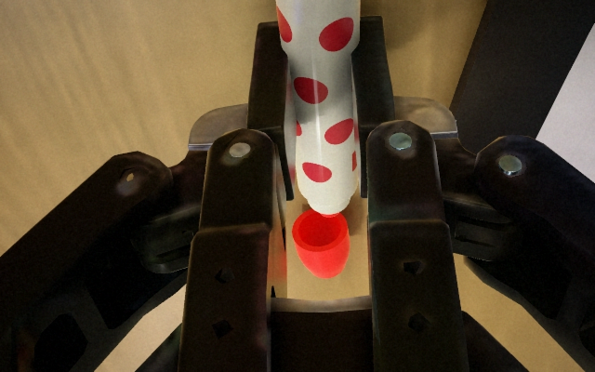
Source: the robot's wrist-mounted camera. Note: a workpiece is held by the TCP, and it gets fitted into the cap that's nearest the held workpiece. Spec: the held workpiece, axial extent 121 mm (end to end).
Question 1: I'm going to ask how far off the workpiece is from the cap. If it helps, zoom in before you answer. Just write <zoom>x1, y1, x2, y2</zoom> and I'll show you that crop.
<zoom>230, 80, 440, 290</zoom>
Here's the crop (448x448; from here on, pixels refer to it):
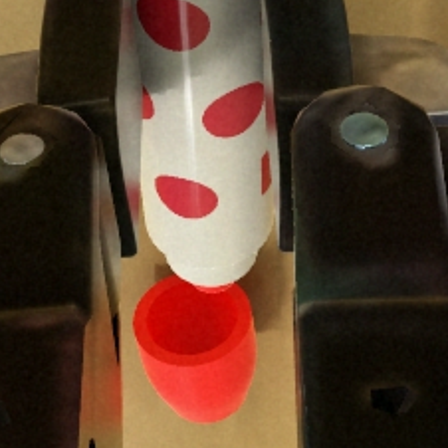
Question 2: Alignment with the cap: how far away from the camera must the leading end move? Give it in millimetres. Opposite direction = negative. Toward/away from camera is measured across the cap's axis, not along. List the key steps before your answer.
Leading end at [212, 277], cap at [191, 317]
Gap along the axis ≈ 10.5 mm
Pushed straight in, it lands at [221, 322]
Its miss has a component of 11.1 px toward the camera
Scale that way ≈ 5.47 px/mm
Offset = 11.1 / 5.47 = 2.0 mm
=> 2.0
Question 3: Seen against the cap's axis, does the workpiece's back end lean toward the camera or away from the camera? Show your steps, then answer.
Leading end at [212, 277]
50 mm back along its center line: [199, 36]
If it were straight, that would be at [160, 3]
The difference has a component of 37.2 px toward the camera
At about 5.85 px/mm, that's 37.2 / 5.85 = 6.4 mm
Its back end leans asin(6.4 / 50) = 7° that way, so its leading end points away from the camera
=> toward
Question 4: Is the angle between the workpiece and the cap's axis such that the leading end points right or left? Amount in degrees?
4° left
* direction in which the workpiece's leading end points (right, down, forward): [0.07, 0.56, 0.82]
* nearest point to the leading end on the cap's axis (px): [181, 272]
